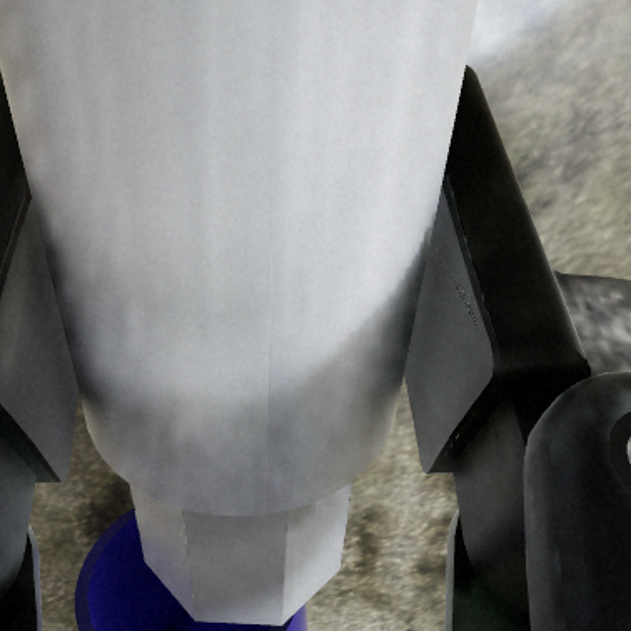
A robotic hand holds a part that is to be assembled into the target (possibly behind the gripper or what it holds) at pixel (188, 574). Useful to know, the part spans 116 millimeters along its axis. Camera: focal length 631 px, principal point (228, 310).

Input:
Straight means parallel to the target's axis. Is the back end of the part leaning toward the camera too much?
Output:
Yes

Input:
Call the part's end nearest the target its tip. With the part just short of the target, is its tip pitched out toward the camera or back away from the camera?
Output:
Back away from the camera

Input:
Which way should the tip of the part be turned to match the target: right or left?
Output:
Right

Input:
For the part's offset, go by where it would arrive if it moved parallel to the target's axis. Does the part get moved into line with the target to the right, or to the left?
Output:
left
